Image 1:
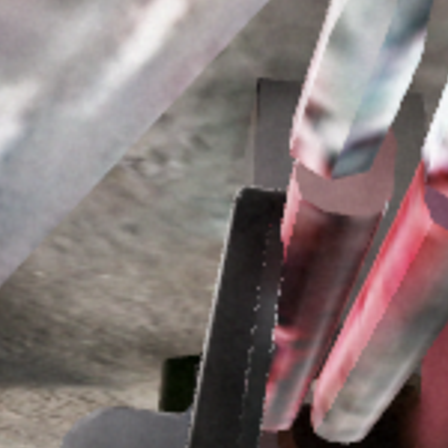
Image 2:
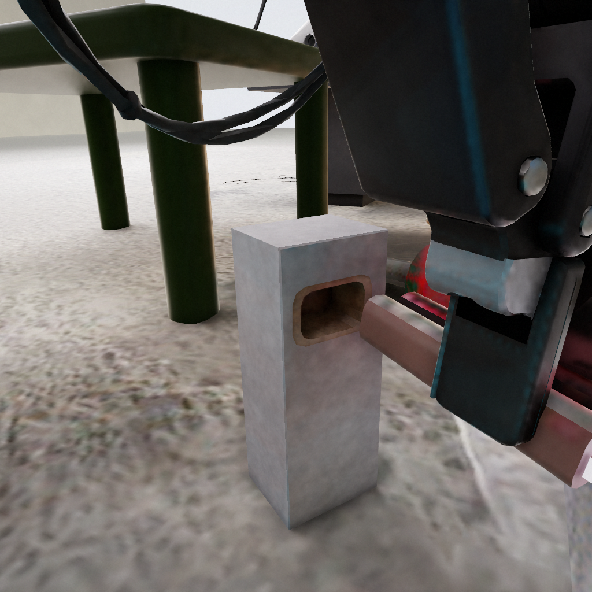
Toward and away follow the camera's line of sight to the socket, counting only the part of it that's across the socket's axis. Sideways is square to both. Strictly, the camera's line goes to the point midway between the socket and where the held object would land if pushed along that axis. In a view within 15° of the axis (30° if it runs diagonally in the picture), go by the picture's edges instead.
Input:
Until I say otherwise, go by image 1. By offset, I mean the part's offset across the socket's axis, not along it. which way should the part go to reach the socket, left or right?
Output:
right
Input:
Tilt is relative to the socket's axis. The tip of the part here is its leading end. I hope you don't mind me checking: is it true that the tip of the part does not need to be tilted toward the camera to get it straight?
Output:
Yes
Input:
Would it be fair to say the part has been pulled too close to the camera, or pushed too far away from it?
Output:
pulled
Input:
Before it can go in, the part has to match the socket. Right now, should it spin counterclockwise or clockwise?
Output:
counterclockwise
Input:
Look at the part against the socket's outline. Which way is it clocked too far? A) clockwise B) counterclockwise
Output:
A
